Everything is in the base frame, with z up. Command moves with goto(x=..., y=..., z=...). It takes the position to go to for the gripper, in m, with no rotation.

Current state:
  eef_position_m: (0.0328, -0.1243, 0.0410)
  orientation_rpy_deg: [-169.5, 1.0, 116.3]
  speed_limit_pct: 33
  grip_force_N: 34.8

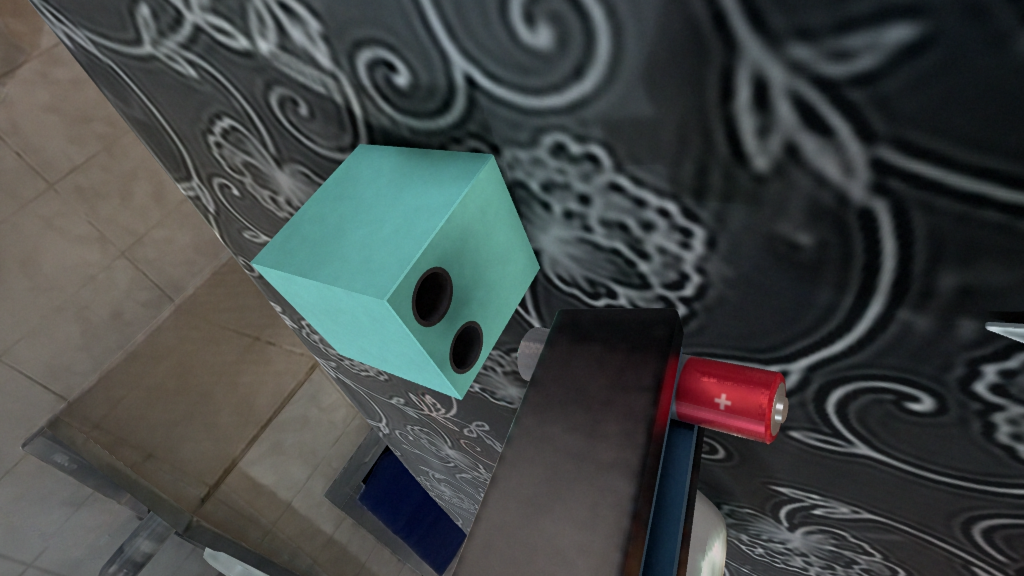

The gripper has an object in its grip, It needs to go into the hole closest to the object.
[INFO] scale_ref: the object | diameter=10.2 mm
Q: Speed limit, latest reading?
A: 33%
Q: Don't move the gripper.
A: goto(x=0.0328, y=-0.1243, z=0.0410)
